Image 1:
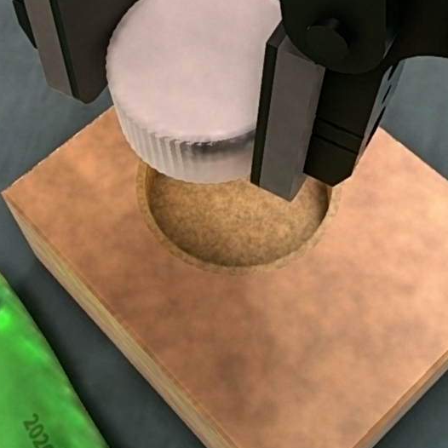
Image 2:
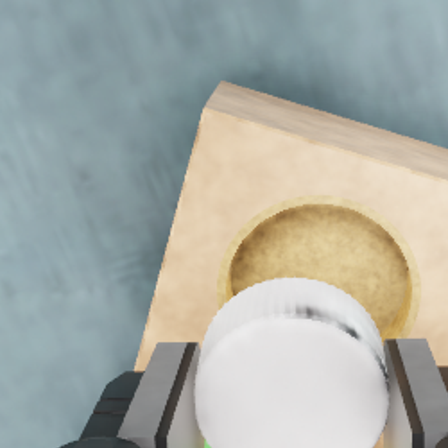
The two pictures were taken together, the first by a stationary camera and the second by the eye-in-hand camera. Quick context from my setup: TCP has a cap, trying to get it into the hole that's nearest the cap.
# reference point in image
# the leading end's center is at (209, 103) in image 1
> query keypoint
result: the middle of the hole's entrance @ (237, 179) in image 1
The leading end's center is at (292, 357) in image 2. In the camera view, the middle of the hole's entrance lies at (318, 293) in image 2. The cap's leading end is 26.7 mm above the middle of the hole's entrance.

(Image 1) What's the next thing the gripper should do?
Swing the cap's back end 3.5° to the far side, pivoting on its leading end. Move the cap 0.46 cm right. Then push it straight in.
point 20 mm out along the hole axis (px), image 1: (236, 127)
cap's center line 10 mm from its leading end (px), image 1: (206, 73)
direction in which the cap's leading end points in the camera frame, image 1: [0.09, 0.43, 0.90]
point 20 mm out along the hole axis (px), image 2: (318, 334)
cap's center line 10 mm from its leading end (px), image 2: (292, 386)
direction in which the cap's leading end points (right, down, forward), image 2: [-0.01, -0.39, 0.92]
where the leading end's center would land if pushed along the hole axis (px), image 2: (296, 300)
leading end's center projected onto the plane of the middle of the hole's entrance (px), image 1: (214, 175)
